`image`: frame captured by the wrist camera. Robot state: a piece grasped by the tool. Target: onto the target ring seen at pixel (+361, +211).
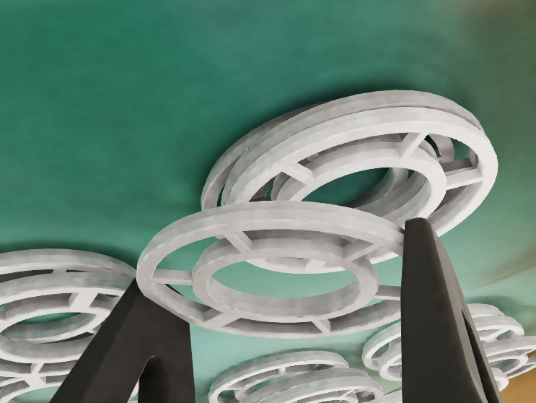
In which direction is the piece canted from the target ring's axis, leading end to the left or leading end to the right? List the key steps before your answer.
Leading end at x=284, y=267
10 mm back along its center line: x=283, y=320
If it were straight, that would be at x=296, y=319
The difference has a component of 12.9 px to the left
At about 5.72 px/mm, that's 12.9 / 5.72 = 2.3 mm
Its rear end leans asin(2.3 / 10) = 13° that way, so its leading end points to the right
Final answer: right
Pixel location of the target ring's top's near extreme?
x=349, y=133
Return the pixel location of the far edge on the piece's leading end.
x=304, y=316
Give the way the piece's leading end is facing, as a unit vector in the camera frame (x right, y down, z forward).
[0.03, -0.84, 0.54]
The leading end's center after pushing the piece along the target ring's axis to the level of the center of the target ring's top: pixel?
x=275, y=231
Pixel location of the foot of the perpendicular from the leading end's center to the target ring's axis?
x=373, y=247
